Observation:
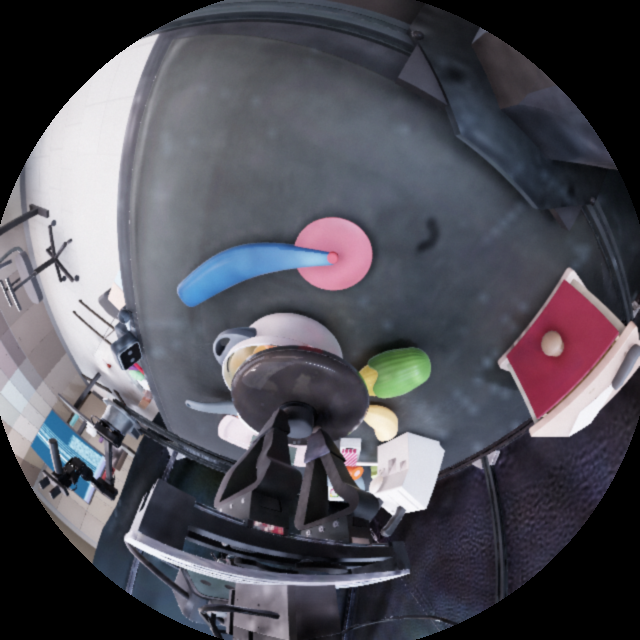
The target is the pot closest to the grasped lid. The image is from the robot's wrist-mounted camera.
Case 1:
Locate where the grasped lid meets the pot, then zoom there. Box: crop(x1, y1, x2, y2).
crop(130, 170, 470, 510)
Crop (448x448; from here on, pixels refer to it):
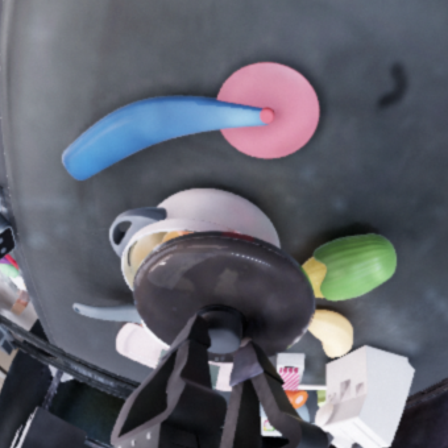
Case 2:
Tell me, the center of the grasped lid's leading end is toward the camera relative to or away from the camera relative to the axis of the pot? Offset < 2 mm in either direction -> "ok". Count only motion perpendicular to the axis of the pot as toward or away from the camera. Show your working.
Leading end at (222, 305), pot at (199, 291)
Gap along the axis ≈ 14.7 mm
Pushed straight on, it lands at (226, 287)
Its miss has a component of 11.1 px toward the camera
Scale that way ≈ 0.83 px/mm
Offset = 11.1 / 0.83 = 13.4 mm
Answer: toward
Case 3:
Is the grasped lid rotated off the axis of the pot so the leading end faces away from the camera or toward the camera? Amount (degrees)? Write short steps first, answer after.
If it were straight, the grasped lid would be seen about 58° from end-on
It's seen about 47° from end-on
Its rear end leans 58 - 47 = 11° toward the camera, so its leading end points away from the camera
Answer: away, 11 degrees
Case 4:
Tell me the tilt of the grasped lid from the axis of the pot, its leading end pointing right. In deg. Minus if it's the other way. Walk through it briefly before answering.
Leading end at (222, 305)
20 mm back along its center line: (219, 329)
If it were straight, that would be at (217, 332)
The difference has a component of 1.6 px right
At about 1.7 px/mm, that's 1.6 / 1.7 = 0.9 mm
Its rear end leans asin(0.9 / 20) = 3° that way, so its leading end points left
Answer: -3
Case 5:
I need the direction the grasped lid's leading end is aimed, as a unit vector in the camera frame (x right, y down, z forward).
[0.03, -0.45, 0.89]
